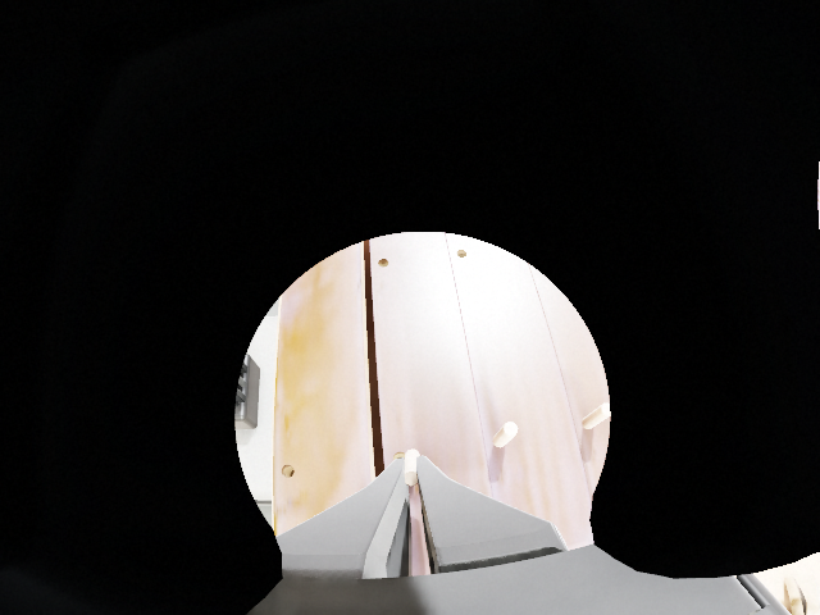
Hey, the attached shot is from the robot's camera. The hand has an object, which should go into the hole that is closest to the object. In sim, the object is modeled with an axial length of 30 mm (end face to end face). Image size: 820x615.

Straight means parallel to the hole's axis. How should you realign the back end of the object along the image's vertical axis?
Tilt it up
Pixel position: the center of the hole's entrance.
(400, 458)
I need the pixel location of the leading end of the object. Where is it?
(412, 455)
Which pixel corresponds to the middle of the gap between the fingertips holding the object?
(412, 472)
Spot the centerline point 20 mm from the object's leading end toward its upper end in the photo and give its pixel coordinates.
(411, 469)
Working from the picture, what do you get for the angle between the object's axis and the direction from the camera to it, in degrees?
14
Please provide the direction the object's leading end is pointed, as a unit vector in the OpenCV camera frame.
[0.02, 0.14, 0.99]
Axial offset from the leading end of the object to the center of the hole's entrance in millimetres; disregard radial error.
Can't tell exactly when looking along the axis: roughly 0 to 16 mm. A look from the side would settle it.
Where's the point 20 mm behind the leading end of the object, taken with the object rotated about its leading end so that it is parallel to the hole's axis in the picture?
(412, 445)
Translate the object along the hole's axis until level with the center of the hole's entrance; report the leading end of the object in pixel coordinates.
(412, 457)
